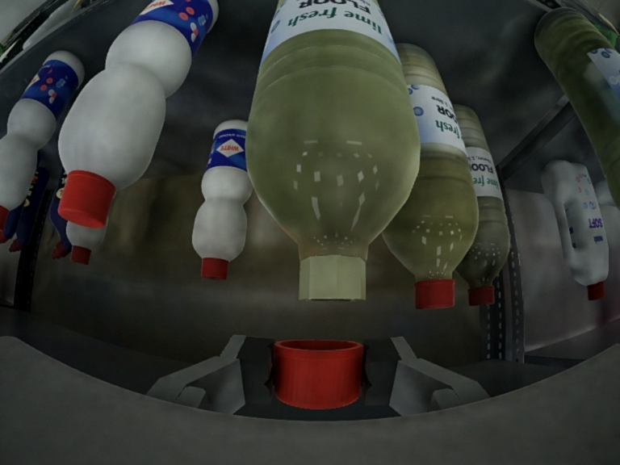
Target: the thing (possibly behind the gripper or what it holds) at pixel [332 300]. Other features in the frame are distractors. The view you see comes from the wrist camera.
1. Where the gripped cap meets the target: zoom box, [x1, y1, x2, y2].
[220, 260, 420, 460]
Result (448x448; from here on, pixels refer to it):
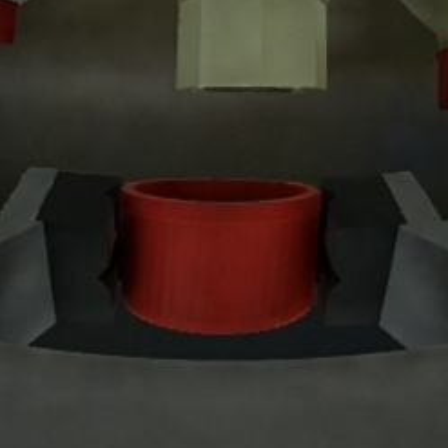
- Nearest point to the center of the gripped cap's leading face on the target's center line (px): (249, 183)
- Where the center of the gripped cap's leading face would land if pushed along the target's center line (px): (222, 86)
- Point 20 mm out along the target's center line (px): (248, 206)
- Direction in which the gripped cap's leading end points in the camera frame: [0.02, -0.96, 0.29]
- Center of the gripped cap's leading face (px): (220, 189)
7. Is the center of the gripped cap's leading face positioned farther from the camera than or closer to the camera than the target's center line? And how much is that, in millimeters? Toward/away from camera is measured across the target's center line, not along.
Can't tell exactly from this view: somewhere between 27 mm closer and 4 mm closer. A closer look or another angle would help.
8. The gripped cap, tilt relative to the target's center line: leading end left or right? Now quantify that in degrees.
0°
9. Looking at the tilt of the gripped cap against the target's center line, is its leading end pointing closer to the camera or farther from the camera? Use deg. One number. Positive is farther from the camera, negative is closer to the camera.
-1
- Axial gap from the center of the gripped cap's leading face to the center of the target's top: 16 mm
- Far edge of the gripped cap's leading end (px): (222, 178)
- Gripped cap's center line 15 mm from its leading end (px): (218, 281)
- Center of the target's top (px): (251, 90)
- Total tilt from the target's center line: 1°
